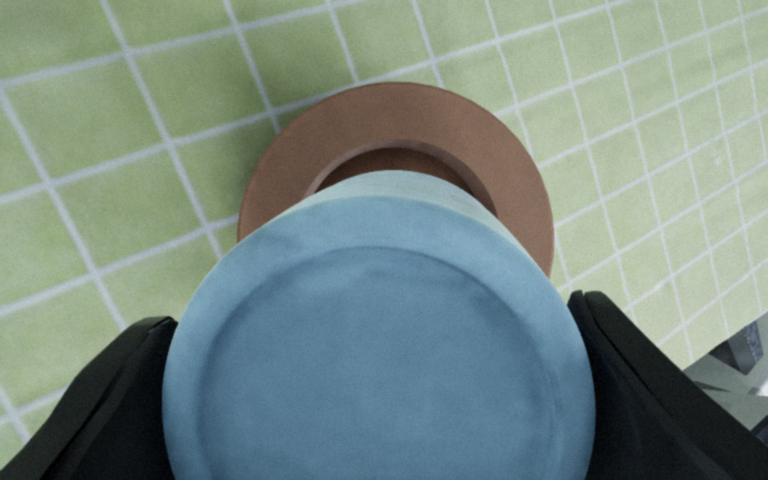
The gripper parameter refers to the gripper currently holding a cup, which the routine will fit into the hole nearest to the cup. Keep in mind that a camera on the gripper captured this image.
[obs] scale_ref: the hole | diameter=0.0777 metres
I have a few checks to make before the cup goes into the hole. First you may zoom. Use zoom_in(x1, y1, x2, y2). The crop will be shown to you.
zoom_in(140, 30, 590, 480)
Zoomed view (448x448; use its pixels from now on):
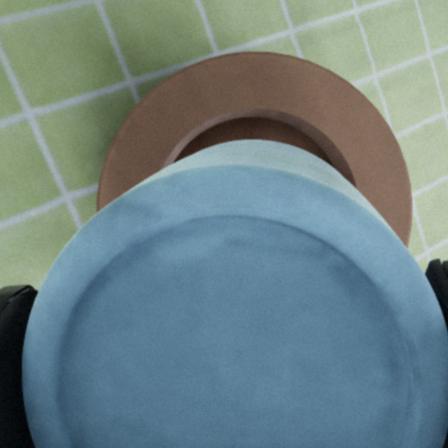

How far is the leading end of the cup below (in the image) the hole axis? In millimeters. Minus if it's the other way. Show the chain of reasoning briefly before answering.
Leading end at (251, 266), hole at (256, 213)
Gap along the axis ≈ 35.7 mm
Pushed straight in, it lands at (246, 248)
Its miss has a component of 35.4 px down in the image
Scale that way ≈ 2.65 px/mm
Offset = 35.4 / 2.65 = 13.4 mm
Answer: 13.4

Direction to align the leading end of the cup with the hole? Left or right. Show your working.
Leading end at (251, 266), hole at (256, 213)
Gap along the axis ≈ 35.7 mm
Pushed straight in, it lands at (246, 248)
Its miss has a component of 9.6 px left
Scale that way ≈ 2.66 px/mm
Offset = 9.6 / 2.66 = 3.6 mm
Answer: right

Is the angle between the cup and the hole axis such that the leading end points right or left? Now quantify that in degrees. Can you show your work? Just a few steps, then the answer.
Leading end at (251, 266)
50 mm back along its center line: (242, 316)
If it were straight, that would be at (265, 316)
The difference has a component of 22.3 px left
At about 5.15 px/mm, that's 22.3 / 5.15 = 4.3 mm
Its tail end leans asin(4.3 / 50) = 5° that way, so its leading end points right
Answer: right, 5 degrees
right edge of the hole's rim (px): (359, 212)
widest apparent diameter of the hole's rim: 208 px
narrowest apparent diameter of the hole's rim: 204 px
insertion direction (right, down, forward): [-0.03, -0.07, 1.00]
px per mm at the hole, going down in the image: 2.7
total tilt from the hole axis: 5 degrees
